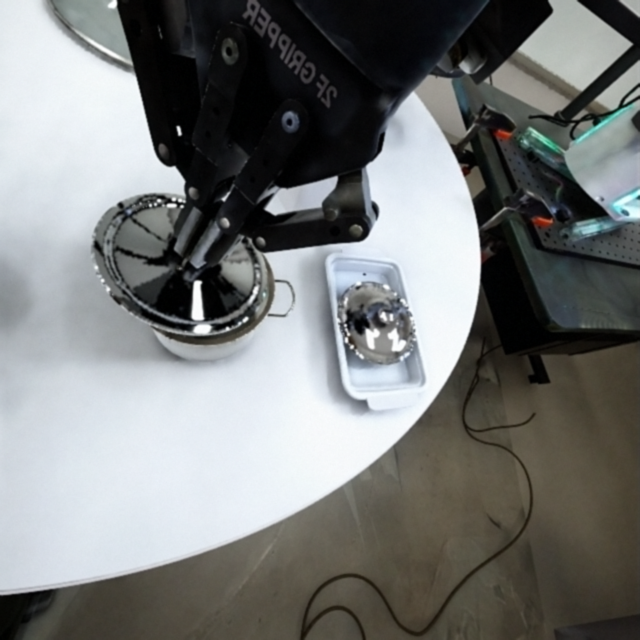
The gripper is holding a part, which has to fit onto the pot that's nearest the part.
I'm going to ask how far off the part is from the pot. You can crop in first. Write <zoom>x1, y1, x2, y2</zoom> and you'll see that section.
<zoom>0, 110, 380, 490</zoom>
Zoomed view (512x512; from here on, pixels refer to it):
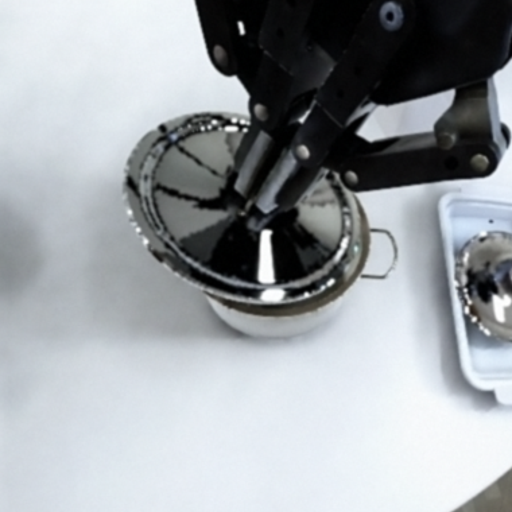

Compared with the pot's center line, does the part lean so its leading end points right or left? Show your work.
Leading end at x=259, y=203
10 mm back along its center line: x=264, y=191
If it were straight, that would be at x=258, y=191
The difference has a component of 6.1 px right
At about 2.45 px/mm, that's 6.1 / 2.45 = 2.5 mm
Its top leans asin(2.5 / 10) = 14° that way, so its leading end points left
Answer: left

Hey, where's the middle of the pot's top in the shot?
x=279, y=228

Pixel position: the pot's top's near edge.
x=284, y=317

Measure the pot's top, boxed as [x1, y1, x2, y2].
[170, 152, 370, 317]

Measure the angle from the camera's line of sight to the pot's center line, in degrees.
29°

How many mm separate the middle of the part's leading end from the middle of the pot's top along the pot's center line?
23.6 mm

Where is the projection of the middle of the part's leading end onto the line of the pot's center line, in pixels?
x=280, y=204

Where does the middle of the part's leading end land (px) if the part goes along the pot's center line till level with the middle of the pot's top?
x=261, y=228
